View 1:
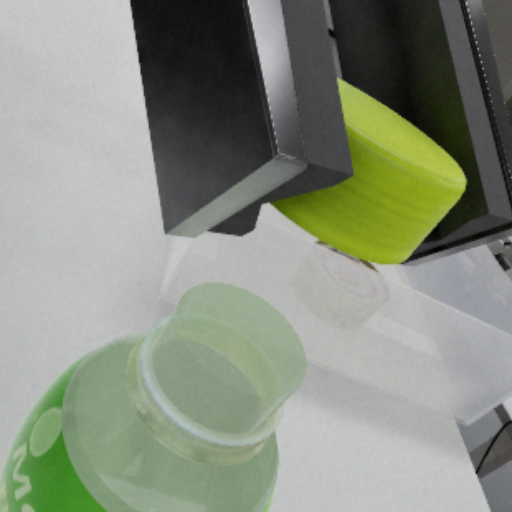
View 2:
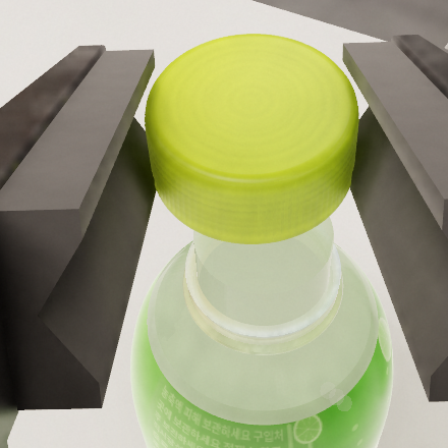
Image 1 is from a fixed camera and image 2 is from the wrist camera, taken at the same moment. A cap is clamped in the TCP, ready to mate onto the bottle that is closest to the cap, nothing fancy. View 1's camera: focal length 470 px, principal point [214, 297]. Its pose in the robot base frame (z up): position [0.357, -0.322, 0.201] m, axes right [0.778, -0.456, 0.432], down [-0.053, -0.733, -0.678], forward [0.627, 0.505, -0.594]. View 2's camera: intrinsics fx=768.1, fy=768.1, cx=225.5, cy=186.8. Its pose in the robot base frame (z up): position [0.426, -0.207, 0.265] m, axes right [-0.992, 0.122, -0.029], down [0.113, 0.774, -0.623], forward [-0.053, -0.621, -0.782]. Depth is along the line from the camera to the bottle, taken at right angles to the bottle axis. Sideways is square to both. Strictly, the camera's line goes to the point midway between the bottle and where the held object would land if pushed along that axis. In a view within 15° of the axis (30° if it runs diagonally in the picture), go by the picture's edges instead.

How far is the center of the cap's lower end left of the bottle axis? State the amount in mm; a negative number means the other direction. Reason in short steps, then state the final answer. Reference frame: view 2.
Bottom at [252, 160], bottle at [263, 233]
Gap along the axis ≈ 26.7 mm
Pushed straight on, it lands at [252, 257]
Its miss has a component of 10.5 px left
Scale that way ≈ 5.55 px/mm
Offset = 10.5 / 5.55 = 1.9 mm
Answer: 1.9

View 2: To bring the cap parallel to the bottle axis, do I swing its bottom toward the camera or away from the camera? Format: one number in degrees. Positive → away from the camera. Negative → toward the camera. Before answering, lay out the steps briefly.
Bottom at [252, 160]
10 mm back along its center line: [251, 114]
If it were straight, that would be at [252, 114]
The difference has a component of 0.7 px toward the camera
At about 5.14 px/mm, that's 0.7 / 5.14 = 0.1 mm
Its upper end leans asin(0.1 / 10) = 1° that way, so its bottom points away from the camera
Answer: -1

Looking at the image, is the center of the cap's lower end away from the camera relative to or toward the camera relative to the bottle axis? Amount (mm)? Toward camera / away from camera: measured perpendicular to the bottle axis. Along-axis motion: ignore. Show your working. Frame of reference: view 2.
View 2: bottom at [252, 160], bottle at [263, 233]
View 1: bottom at [324, 195], bottle at [244, 334]
Let g be the gap along the axis, d the offset away from view 2's camera, and s the offset to the right in view 2
s ≈ -1.9 mm
In view 2 it looks 10.9 mm out along the axis: 0.58 g + 0.82 d + 0.01 s = 10.9
In view 1 it looks 24.1 mm out along the axis: 0.79 g - 0.4 d - 0.47 s = 24.1
Solving: g = 26.6 mm, d = -5.5 mm
Answer: Toward, 5.5 mm
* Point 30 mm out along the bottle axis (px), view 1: [346, 197]
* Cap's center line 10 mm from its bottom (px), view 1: [365, 137]
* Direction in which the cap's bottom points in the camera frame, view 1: [-0.44, 0.69, 0.58]
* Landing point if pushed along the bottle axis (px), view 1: [241, 312]

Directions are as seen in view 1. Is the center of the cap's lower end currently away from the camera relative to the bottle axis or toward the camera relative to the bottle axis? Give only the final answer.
Away

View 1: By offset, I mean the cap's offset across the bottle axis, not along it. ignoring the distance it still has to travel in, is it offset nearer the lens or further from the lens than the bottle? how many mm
further from the lens, 5.0 mm
